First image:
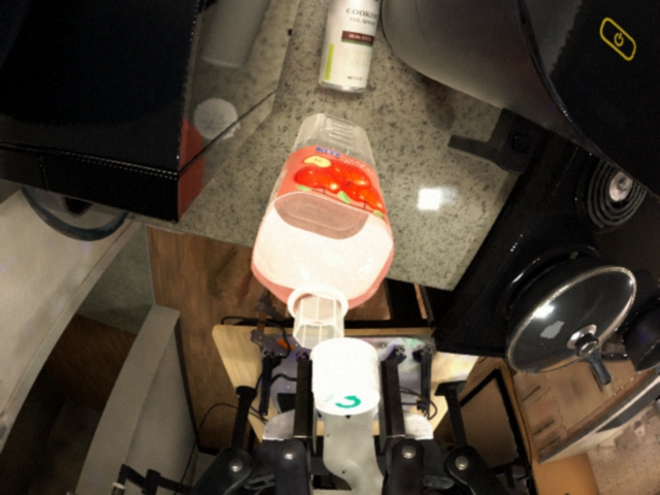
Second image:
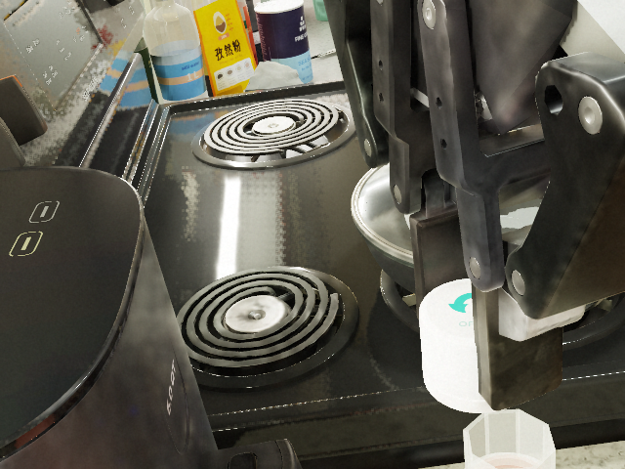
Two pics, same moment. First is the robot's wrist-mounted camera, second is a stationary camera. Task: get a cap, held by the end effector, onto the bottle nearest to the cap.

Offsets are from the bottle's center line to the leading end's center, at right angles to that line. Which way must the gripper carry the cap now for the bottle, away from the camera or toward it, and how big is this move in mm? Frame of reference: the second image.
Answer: Toward the camera, 9.8 mm.
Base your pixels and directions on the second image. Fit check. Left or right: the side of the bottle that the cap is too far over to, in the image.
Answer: Left
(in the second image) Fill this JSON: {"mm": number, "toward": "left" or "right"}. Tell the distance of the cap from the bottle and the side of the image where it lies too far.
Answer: {"mm": 7.7, "toward": "left"}
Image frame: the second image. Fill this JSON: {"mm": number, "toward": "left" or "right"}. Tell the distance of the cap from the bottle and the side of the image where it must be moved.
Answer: {"mm": 7.7, "toward": "right"}
